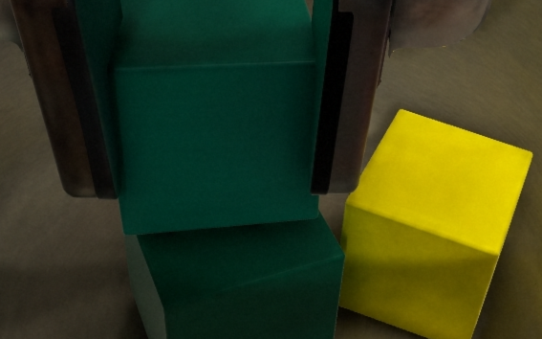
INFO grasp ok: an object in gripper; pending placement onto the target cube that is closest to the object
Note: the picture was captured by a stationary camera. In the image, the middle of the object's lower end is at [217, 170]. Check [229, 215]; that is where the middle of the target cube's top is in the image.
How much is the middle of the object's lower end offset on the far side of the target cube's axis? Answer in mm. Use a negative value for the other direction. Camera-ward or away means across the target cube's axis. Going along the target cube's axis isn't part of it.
7

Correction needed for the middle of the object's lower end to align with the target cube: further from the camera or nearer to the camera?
nearer

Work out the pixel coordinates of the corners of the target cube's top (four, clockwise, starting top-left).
[114, 177], [281, 140], [348, 255], [163, 310]

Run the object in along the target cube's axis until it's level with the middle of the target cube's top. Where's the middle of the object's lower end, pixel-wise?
[217, 184]

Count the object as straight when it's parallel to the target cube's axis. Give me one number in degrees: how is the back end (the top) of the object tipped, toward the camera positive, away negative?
-5°

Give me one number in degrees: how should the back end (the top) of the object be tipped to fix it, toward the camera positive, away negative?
+5°

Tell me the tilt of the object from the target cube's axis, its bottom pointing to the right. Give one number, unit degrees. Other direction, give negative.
1

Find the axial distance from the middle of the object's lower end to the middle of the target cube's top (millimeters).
3 mm

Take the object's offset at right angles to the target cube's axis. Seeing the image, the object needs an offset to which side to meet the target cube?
The right

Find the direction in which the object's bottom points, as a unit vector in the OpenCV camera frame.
[-0.12, 0.79, 0.61]

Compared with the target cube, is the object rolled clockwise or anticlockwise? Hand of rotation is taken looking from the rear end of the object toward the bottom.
clockwise

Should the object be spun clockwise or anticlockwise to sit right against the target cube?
anticlockwise

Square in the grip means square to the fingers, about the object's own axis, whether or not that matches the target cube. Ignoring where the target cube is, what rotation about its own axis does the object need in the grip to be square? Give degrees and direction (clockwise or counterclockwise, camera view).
7° clockwise

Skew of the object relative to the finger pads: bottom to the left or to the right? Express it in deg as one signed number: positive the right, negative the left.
-1

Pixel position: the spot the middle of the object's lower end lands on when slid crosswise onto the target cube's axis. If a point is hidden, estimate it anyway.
[229, 201]
